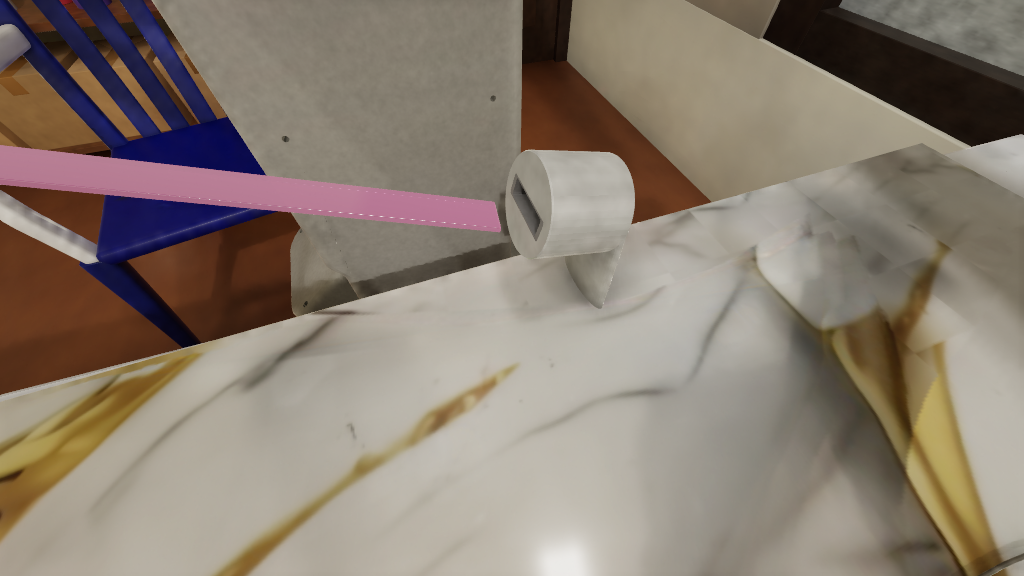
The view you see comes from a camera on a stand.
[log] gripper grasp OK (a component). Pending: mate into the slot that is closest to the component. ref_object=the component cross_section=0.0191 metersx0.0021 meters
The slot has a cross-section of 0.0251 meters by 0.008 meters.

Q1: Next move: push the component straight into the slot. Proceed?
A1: Not yet. Swing the component's back end 8° down in the image and 11° toward the camera, pivoting on its leading end. Roll it 8° clockwise, as seen from its back end. Shift the component 3 mm up in the image and 7 mm toward the camera. Then guide it straight in.

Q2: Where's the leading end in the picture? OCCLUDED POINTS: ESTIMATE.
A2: (498, 216)

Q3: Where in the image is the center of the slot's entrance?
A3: (525, 206)

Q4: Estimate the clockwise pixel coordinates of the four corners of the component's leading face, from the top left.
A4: (495, 201), (501, 228), (500, 232), (494, 206)

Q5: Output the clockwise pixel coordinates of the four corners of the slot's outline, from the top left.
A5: (517, 177), (540, 220), (534, 236), (512, 194)

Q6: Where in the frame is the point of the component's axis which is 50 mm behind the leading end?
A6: (362, 202)

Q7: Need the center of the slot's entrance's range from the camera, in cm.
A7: 14.4 cm

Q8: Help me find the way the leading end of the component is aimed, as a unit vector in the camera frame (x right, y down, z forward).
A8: [0.97, 0.06, 0.24]

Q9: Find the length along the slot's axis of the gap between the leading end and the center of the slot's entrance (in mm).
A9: 9 mm

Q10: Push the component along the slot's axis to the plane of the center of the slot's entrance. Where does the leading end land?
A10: (518, 215)
